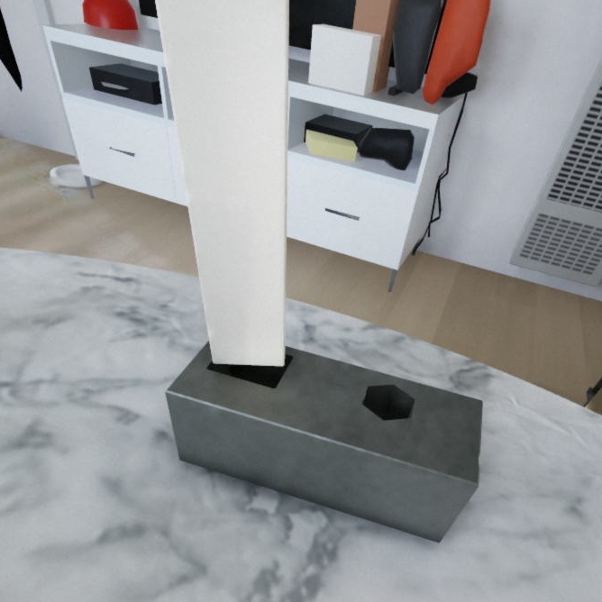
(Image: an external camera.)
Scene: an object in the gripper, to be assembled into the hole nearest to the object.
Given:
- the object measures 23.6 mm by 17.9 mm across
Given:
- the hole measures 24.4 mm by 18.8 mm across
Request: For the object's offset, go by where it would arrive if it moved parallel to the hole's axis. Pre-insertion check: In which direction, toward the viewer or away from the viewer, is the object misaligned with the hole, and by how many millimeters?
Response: Away from the viewer, 4.1 mm
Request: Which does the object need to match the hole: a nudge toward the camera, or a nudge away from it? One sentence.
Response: It needs a nudge toward the camera.
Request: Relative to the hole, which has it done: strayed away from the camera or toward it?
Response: away
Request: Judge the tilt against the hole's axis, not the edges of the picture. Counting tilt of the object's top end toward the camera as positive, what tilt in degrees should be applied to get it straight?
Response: -2°
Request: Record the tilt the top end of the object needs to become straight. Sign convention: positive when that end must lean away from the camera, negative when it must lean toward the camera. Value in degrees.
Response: 2°
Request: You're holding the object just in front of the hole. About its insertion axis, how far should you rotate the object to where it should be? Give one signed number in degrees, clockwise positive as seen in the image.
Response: +19°
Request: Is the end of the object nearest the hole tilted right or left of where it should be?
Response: right
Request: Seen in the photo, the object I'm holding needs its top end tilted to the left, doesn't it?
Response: No
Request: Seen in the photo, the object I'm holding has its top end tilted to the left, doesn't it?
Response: Yes
